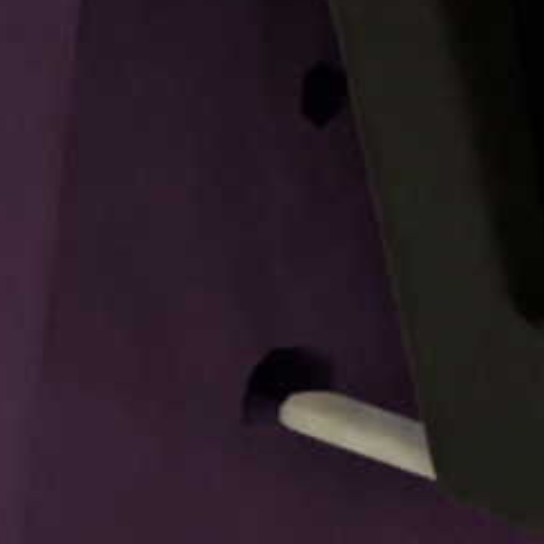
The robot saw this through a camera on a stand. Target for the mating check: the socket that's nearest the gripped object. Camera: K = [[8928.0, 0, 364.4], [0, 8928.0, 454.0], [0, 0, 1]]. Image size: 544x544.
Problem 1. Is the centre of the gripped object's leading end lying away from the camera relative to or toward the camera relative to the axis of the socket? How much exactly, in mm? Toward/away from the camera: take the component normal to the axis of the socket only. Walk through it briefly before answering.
Leading end at (288, 399), socket at (290, 383)
Gap along the axis ≈ 3.8 mm
Pushed straight in, it lands at (248, 387)
Its miss has a component of 39.9 px toward the camera
Scale that way ≈ 9.23 px/mm
Offset = 39.9 / 9.23 = 4.3 mm
=> Toward, 4.3 mm
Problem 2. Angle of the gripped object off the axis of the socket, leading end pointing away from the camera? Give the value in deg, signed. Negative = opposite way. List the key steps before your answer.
Leading end at (288, 399)
10 mm back along its center line: (409, 441)
If it were straight, that would be at (399, 431)
The difference has a component of 13.9 px away from the camera
At about 9.19 px/mm, that's 13.9 / 9.19 = 1.5 mm
Its rear end leans asin(1.5 / 10) = 9° that way, so its leading end points toward the camera
=> -9
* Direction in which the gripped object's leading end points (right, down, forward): [-0.82, -0.29, 0.50]
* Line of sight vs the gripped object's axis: 60°
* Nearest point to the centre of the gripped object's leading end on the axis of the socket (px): (331, 395)
